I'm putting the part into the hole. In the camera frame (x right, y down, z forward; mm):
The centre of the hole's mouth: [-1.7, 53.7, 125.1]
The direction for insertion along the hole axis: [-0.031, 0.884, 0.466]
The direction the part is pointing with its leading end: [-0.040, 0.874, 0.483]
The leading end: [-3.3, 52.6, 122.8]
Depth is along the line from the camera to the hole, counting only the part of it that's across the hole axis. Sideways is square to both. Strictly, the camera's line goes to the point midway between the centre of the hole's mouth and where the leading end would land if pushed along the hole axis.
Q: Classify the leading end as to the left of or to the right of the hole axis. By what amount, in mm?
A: left, 2 mm
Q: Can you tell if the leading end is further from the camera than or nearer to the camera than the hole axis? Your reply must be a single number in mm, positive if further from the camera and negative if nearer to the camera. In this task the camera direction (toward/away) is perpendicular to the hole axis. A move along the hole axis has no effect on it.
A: -2
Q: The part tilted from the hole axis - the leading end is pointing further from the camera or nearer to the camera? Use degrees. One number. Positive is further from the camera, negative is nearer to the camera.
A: +1
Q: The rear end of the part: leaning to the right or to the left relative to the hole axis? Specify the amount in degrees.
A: 0°
